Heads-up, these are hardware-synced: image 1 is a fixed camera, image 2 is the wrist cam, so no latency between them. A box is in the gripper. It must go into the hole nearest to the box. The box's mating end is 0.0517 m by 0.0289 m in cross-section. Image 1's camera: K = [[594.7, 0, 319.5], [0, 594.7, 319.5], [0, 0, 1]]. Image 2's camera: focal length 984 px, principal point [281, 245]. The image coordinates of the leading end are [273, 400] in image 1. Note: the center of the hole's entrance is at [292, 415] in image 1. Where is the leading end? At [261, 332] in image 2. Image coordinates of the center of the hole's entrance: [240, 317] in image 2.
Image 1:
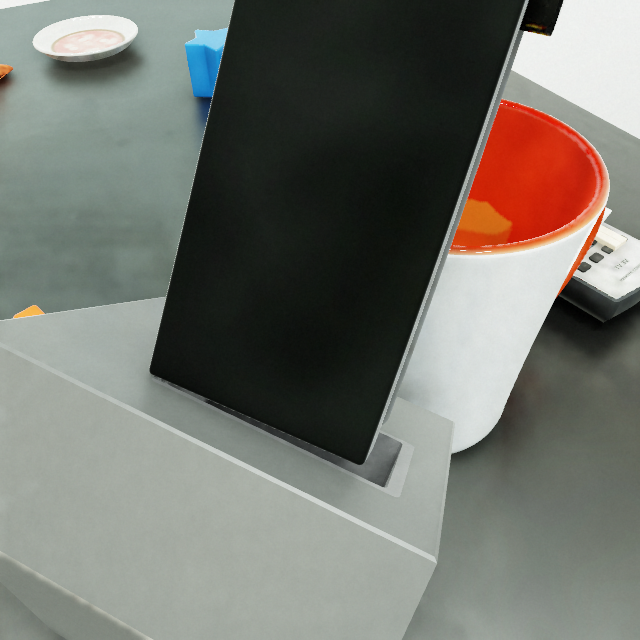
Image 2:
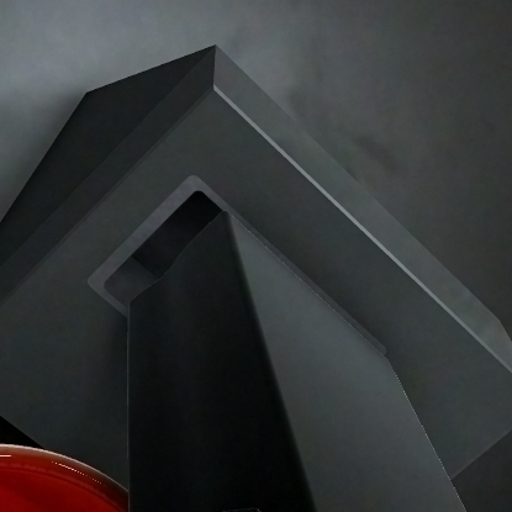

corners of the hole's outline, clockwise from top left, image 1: [164, 382], [221, 359], [403, 443], [386, 489]
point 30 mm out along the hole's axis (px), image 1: [337, 297]
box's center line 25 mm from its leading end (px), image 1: [303, 300]
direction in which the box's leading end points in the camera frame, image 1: [-0.29, 0.92, 0.26]
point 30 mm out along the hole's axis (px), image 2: [241, 388]
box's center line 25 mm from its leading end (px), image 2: [277, 389]
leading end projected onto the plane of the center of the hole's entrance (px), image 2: [261, 328]
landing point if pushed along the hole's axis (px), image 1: [270, 407]
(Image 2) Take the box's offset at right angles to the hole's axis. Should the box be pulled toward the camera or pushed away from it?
pulled
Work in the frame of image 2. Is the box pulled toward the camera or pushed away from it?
pushed
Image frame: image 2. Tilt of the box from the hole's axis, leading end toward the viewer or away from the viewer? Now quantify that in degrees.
1 degree away
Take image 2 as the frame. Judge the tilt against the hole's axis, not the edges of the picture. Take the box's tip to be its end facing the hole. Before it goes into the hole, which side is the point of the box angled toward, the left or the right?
It's angled toward the left.
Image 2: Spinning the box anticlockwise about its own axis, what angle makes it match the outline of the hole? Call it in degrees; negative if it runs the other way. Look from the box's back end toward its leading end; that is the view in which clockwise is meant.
1
